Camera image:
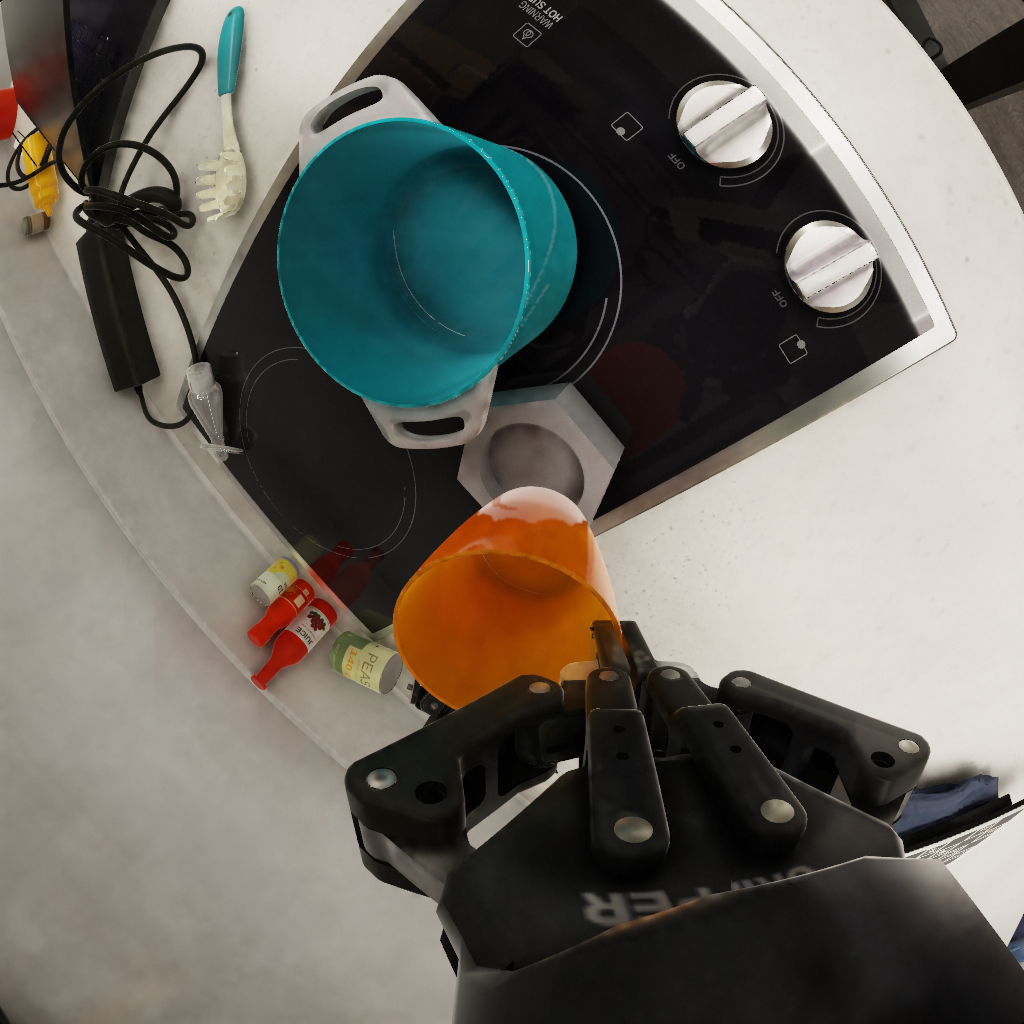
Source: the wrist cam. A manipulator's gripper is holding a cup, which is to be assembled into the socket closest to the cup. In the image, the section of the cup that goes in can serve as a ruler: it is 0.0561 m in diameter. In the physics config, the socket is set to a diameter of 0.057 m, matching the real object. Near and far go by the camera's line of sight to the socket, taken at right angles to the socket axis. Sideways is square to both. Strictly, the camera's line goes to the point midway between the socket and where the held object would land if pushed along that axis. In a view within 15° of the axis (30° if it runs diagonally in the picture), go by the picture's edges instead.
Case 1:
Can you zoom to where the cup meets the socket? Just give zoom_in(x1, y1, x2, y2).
zoom_in(400, 380, 790, 770)
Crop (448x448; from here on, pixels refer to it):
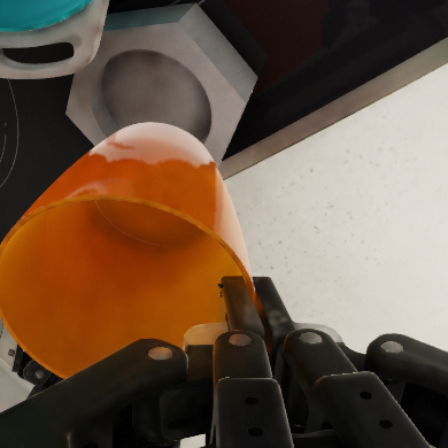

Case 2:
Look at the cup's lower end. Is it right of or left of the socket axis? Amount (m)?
0.0184 m right

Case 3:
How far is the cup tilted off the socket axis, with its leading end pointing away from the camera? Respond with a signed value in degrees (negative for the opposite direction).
12

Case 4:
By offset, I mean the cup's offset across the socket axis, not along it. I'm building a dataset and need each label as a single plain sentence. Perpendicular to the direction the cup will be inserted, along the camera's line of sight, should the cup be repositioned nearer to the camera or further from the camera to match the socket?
It should be repositioned nearer to the camera.

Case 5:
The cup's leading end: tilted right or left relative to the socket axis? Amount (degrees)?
7° left
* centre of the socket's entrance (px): (149, 109)
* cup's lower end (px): (154, 179)
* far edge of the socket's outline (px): (122, 151)
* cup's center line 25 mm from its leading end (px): (145, 212)
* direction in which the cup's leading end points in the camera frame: [0.17, -0.44, 0.88]
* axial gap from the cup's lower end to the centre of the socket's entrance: 0.0326 m
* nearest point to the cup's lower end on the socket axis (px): (120, 147)
